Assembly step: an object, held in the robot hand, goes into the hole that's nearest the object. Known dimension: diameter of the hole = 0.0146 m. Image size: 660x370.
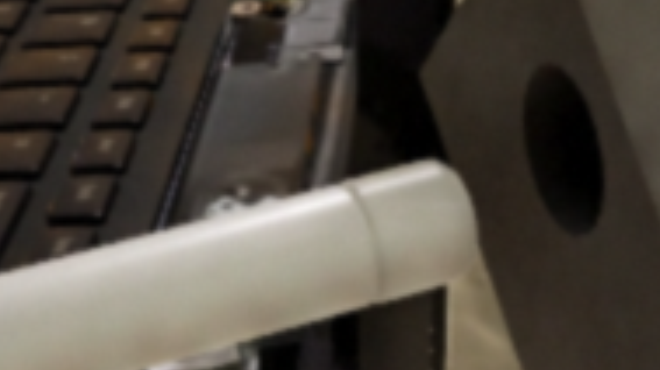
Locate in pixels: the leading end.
[459, 215]
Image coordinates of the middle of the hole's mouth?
[562, 151]
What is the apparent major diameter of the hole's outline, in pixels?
177
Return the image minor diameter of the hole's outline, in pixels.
72
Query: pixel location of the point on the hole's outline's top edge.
[542, 64]
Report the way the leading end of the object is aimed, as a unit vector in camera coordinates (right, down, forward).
[0.92, -0.28, 0.28]
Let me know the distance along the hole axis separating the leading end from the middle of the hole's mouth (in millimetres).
9
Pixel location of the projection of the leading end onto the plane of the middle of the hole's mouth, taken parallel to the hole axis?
[552, 192]
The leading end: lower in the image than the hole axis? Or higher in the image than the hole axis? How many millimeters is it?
3 mm lower
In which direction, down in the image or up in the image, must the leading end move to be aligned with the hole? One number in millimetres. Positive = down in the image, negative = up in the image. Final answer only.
-3
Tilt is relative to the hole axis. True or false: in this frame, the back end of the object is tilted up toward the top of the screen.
False
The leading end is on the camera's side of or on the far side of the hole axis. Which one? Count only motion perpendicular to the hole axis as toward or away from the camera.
Far side
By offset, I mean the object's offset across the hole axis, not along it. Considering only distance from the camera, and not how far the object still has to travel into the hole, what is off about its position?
It is too far from the camera
